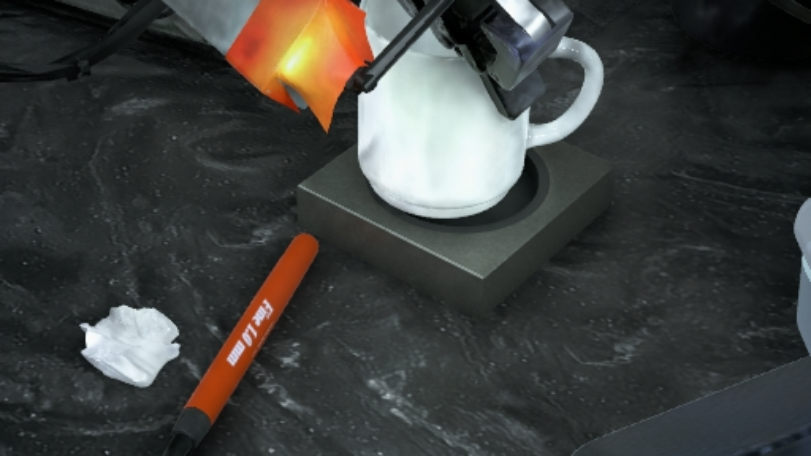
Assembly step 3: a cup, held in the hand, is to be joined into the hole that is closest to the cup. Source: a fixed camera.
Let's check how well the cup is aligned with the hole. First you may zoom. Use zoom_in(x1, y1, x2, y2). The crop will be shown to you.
zoom_in(270, 0, 580, 310)
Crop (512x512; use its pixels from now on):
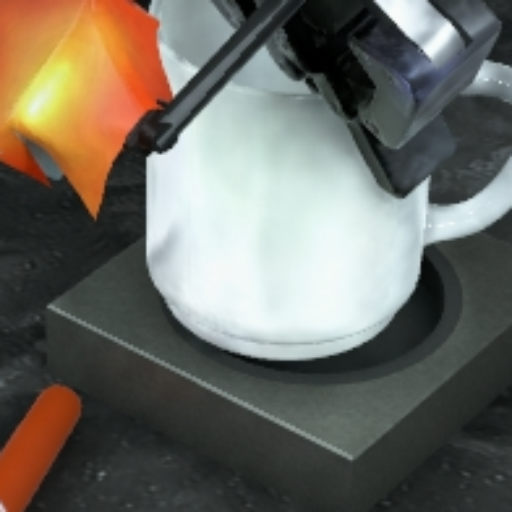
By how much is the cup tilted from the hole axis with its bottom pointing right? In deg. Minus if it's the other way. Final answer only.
0
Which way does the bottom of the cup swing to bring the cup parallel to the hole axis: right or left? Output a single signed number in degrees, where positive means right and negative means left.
0
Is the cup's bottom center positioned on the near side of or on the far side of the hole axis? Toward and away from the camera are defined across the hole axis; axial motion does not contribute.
near side
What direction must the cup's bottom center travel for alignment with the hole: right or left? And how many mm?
right, 8.2 mm
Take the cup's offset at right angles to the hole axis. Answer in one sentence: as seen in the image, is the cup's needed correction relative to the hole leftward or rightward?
Its needed correction is rightward.
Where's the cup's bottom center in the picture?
[281, 291]
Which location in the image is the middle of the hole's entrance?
[310, 290]
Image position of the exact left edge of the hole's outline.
[175, 282]
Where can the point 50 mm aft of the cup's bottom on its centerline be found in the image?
[289, 143]
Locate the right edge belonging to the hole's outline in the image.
[445, 297]
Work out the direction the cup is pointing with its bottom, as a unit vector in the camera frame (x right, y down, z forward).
[-0.03, 0.79, 0.62]
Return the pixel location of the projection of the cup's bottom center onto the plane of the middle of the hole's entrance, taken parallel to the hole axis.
[281, 299]
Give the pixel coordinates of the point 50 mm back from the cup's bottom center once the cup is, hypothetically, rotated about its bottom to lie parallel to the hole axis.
[289, 143]
